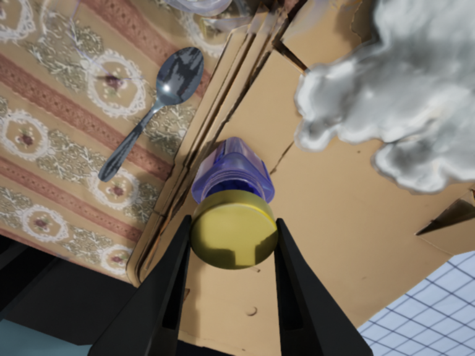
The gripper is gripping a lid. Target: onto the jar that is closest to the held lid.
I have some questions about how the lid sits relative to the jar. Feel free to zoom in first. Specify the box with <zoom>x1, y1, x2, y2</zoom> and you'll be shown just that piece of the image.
<zoom>170, 140, 320, 290</zoom>
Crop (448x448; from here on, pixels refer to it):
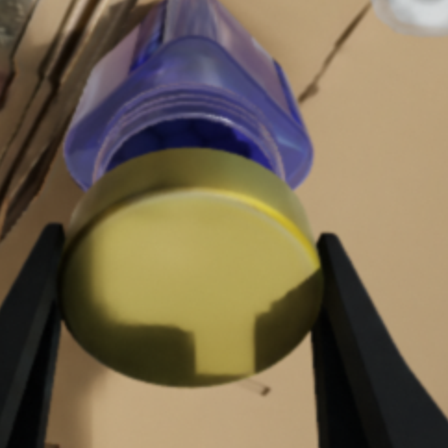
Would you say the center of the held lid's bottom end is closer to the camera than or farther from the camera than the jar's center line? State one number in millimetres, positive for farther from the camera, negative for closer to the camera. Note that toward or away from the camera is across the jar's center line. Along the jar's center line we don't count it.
-2.1
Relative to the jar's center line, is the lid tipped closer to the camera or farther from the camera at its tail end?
farther
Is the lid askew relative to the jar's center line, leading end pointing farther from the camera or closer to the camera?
closer
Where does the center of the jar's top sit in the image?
[188, 198]
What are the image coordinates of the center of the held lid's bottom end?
[190, 251]
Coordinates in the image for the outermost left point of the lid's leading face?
[67, 251]
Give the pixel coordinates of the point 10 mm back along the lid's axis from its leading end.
[190, 281]
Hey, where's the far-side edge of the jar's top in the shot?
[188, 275]
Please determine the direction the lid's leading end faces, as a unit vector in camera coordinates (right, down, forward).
[-0.02, -0.48, 0.88]
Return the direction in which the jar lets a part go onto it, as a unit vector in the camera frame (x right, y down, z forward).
[-0.02, -0.42, 0.91]
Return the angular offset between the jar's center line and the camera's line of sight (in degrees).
32.6
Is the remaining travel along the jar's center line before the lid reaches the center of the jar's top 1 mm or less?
no
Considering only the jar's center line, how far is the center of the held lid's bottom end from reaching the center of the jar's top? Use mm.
25.8 mm
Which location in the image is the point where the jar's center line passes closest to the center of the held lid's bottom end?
[188, 258]
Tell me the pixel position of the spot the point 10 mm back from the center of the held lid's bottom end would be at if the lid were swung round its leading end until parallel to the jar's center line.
[190, 279]
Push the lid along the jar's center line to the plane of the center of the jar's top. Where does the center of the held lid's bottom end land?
[190, 192]
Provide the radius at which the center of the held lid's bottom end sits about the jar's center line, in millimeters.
2.2
